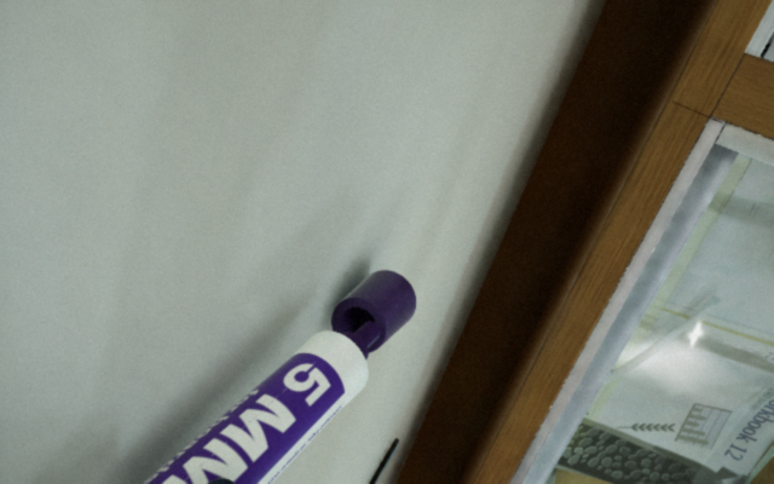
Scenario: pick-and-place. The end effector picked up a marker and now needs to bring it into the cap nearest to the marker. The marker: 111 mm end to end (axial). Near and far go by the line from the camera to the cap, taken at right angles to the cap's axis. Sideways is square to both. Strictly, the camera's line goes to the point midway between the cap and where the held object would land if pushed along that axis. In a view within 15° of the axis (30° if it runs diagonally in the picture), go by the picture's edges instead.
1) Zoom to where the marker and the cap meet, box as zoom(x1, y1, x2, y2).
zoom(330, 250, 490, 410)
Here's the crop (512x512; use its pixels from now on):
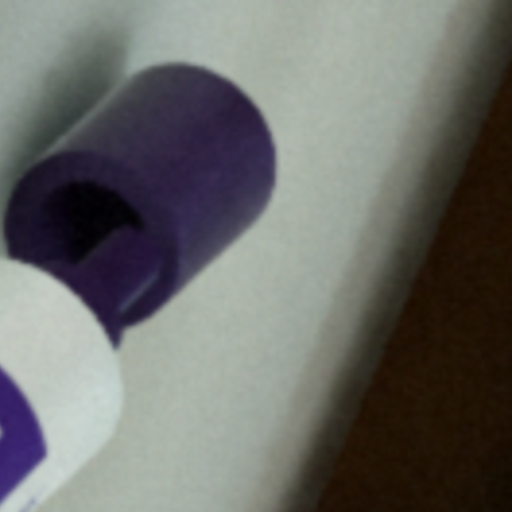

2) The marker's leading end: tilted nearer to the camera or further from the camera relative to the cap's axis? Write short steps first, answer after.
If it were straight, the marker would be seen about 31° from end-on
It's seen about 41° from end-on
Its rear end leans 41 - 31 = 10° further from the camera, so its leading end points nearer to the camera
=> nearer

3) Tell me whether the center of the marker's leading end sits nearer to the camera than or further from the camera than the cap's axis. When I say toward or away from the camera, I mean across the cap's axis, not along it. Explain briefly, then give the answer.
Leading end at (146, 242), cap at (89, 243)
Gap along the axis ≈ 7.9 mm
Pushed straight in, it lands at (181, 209)
Its miss has a component of 90.2 px nearer to the camera
Scale that way ≈ 10.11 px/mm
Offset = 90.2 / 10.11 = 8.9 mm
=> nearer

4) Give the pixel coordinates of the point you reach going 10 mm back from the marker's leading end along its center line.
(85, 301)

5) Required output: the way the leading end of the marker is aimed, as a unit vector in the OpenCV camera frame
[0.46, -0.35, 0.82]

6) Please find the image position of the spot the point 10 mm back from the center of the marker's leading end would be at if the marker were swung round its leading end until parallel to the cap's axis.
(98, 289)

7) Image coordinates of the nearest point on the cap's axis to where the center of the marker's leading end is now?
(51, 277)
